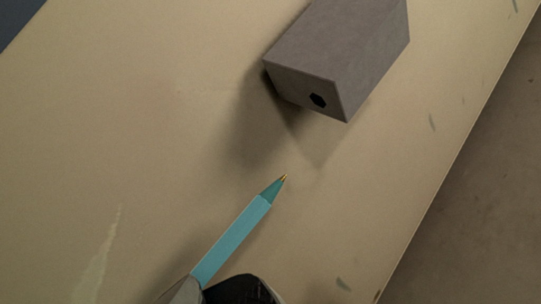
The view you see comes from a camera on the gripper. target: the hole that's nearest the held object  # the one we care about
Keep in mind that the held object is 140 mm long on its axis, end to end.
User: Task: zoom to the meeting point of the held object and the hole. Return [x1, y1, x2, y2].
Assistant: [170, 40, 380, 250]
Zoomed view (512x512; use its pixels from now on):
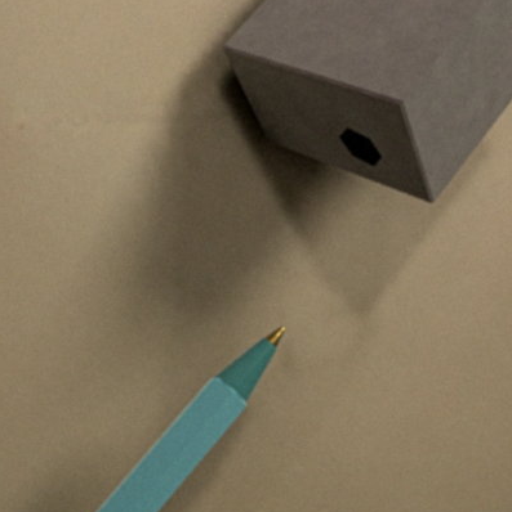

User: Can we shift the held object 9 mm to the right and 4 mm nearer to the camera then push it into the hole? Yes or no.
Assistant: No. That move goes the wrong way. Swing the held object's tail end 2 deg to the right and 3 deg nearer to the camera, pivoting on its leading end. Shift the held object 9 mm to the left and 4 mm nearer to the camera. Then push it straight in.
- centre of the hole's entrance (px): (360,147)
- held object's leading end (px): (283,327)
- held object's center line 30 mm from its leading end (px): (163,468)
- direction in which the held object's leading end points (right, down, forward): [0.64, -0.73, 0.23]
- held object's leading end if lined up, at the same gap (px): (245,289)
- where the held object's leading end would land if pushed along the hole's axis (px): (393,186)
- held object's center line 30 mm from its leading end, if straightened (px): (168,473)
